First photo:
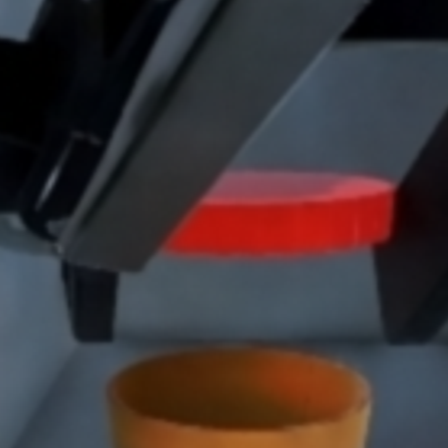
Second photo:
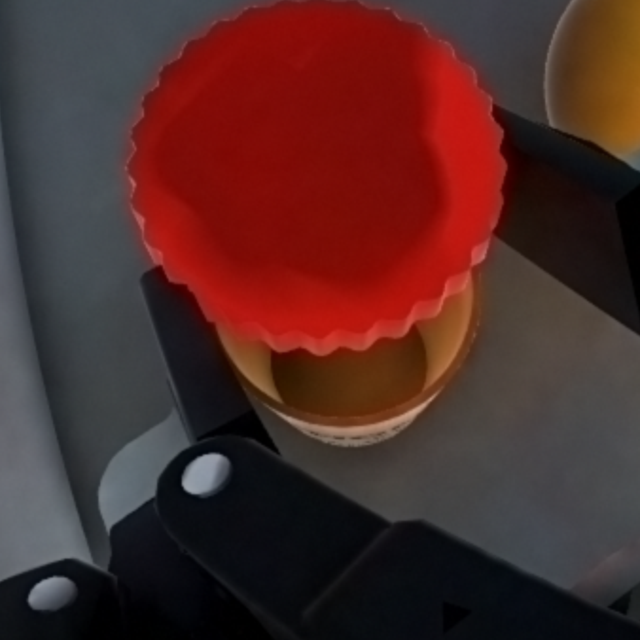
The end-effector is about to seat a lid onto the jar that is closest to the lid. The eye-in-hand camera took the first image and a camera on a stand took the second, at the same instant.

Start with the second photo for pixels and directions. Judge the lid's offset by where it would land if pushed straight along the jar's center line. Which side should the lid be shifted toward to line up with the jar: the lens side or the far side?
the lens side
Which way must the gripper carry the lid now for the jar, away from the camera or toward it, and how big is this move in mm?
Toward the camera, 7 mm.
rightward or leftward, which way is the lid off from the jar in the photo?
leftward
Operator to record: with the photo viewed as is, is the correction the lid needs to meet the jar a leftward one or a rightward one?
Rightward
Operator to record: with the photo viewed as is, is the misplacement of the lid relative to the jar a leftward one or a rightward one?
Leftward
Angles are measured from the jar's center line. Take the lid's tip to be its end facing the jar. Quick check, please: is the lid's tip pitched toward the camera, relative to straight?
Yes
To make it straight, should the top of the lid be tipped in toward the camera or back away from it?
It should be tipped 1.9 degrees in toward the camera.
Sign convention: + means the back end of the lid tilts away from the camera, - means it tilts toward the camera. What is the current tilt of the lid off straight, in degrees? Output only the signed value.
+1.9
